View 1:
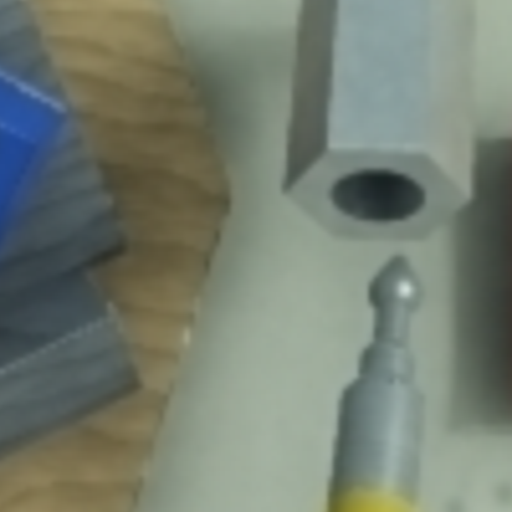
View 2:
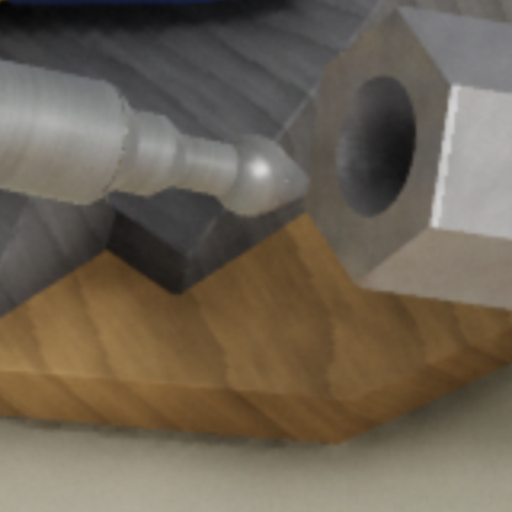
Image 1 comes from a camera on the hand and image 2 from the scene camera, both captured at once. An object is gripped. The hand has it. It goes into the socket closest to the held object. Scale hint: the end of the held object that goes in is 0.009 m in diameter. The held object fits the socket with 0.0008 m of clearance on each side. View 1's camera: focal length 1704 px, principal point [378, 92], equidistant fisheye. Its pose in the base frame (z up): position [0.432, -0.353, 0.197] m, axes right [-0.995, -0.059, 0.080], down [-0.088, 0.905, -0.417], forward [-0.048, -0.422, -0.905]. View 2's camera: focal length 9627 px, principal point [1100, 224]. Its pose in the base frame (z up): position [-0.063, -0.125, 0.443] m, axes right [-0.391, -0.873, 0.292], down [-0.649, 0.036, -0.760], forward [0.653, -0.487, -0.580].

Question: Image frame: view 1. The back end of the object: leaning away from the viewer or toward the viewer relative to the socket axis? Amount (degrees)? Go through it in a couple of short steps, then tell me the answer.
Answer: Leading end at [399, 258]
20 mm back along its center line: [381, 420]
If it were straight, that would be at [392, 422]
The difference has a component of 1.5 px toward the viewer
At about 4.22 px/mm, that's 1.5 / 4.22 = 0.4 mm
Its back end leans asin(0.4 / 20) = 1° that way, so its leading end points away from the viewer
=> toward, 1 deg

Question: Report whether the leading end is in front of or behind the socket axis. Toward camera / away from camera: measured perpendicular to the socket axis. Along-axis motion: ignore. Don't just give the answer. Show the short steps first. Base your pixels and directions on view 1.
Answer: View 1: leading end at [399, 258], socket at [377, 196]
View 2: leading end at [303, 186], socket at [376, 146]
Let g be the gap along the axis, d the offset away from view 1's camera, and s the offset to the right in view 1
s ≈ 2.7 mm
In view 1 it looks 6.6 mm out along the axis: 0.83 g + 0.55 d = 6.6
In view 2 it looks 3.7 mm across the axis (down is positive): 0.85 d + 0.52 s = 3.7
Solving: g = 6.2 mm, d = 2.7 mm
=> behind
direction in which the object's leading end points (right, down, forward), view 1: [0.10, -0.78, 0.61]
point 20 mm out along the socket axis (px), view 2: [143, 110]
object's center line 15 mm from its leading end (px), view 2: [125, 149]
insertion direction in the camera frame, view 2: [0.79, 0.12, 0.60]
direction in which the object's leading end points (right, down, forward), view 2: [0.81, 0.17, 0.56]
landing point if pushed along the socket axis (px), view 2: [375, 197]
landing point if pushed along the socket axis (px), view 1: [401, 210]
